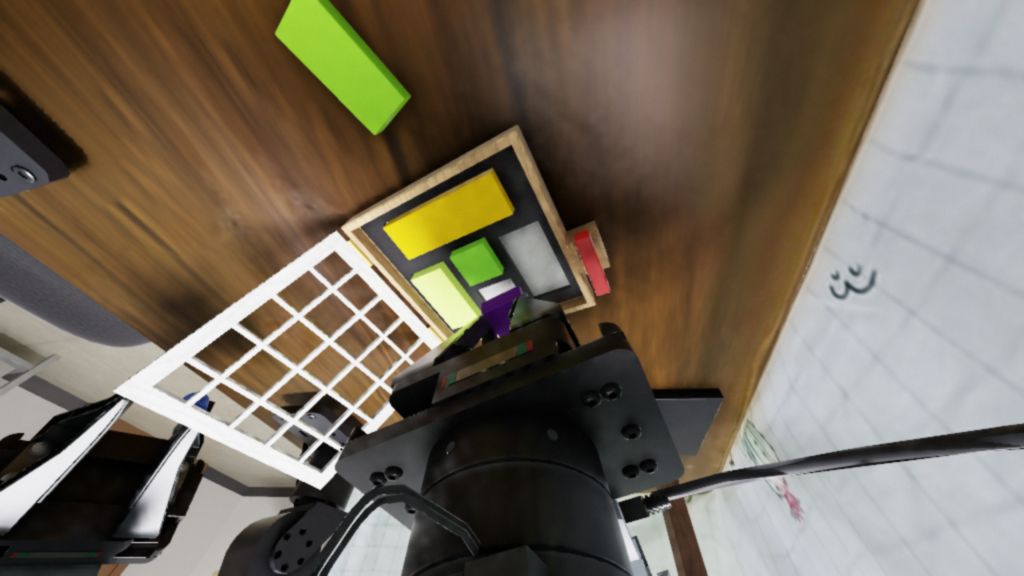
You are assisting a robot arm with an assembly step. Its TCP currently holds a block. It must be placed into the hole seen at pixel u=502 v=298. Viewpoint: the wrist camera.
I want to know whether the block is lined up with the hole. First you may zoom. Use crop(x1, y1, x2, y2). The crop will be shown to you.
crop(420, 180, 580, 340)
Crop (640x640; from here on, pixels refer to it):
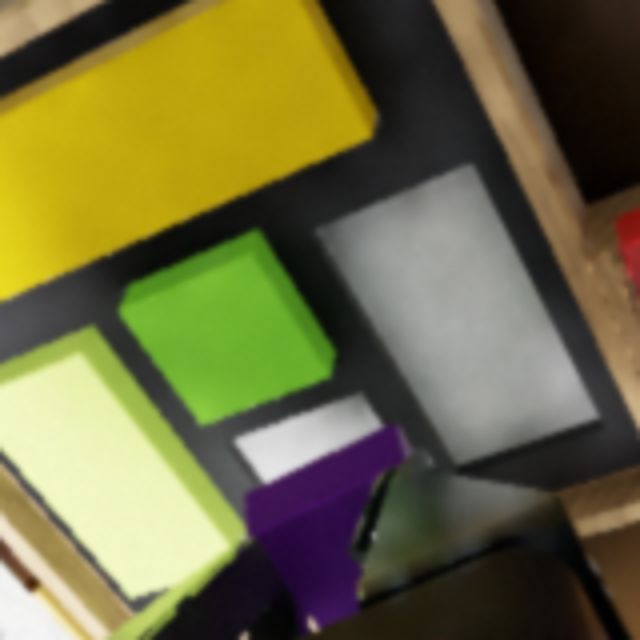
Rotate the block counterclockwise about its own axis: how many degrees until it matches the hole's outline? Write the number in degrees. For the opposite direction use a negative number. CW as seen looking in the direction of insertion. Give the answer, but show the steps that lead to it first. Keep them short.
Across its leading end, its midline runs from [284, 547] to [432, 477]
Matched to the hole, that would run from [284, 547] to [432, 477]
So it's rolled about 0°
=> 0
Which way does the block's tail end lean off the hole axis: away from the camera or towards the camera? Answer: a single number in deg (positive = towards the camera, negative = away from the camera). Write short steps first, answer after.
Leading end at [357, 512]
10 mm back along its center line: [364, 554]
If it were straight, that would be at [351, 556]
The difference has a component of 2.7 px towards the camera
At about 4.6 px/mm, that's 2.7 / 4.6 = 0.6 mm
Its tail end leans asin(0.6 / 10) = 3° that way, so its leading end points away from the camera
=> 3
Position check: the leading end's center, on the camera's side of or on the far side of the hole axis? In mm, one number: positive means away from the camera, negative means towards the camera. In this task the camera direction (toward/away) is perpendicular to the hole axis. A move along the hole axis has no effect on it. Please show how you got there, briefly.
Leading end at [357, 512], hole at [328, 474]
Gap along the axis ≈ 31.3 mm
Pushed straight in, it lands at [372, 397]
Its miss has a component of 82.6 px towards the camera
Scale that way ≈ 4.14 px/mm
Offset = 82.6 / 4.14 = 20.0 mm
=> -20.0
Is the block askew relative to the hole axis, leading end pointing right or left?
Left
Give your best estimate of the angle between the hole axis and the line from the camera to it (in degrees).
41
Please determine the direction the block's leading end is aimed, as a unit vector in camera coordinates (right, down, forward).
[-0.11, -0.59, 0.80]
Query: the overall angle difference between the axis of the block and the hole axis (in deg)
11
